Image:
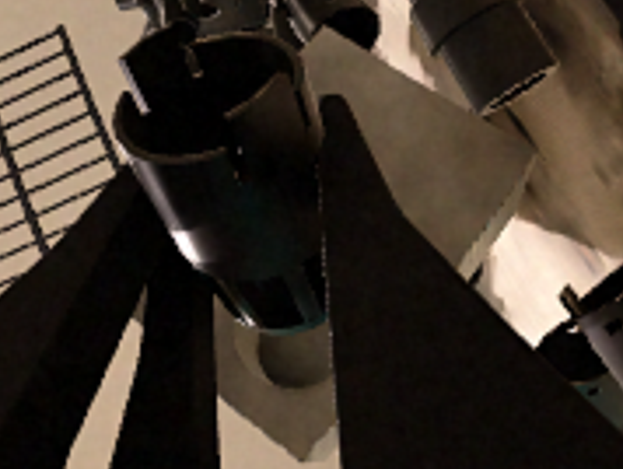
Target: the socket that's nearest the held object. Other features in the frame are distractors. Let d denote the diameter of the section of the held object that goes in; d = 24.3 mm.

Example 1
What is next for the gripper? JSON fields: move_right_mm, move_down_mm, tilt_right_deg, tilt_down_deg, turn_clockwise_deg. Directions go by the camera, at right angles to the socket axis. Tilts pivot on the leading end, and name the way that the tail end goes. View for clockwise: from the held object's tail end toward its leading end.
{"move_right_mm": -5.7, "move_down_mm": 1.0, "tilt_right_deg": 8, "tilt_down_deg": 21, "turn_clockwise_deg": 0}
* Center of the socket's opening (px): [293, 330]
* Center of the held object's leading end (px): [290, 278]
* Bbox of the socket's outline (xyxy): [233, 274, 354, 388]
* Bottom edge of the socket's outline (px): [292, 388]
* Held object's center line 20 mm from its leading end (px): [250, 194]
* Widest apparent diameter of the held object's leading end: 140 px
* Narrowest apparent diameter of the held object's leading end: 105 px
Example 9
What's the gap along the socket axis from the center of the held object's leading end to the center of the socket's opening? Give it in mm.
Unclear when looking along the axis: roughly 32 to 48 mm. A side view would help.
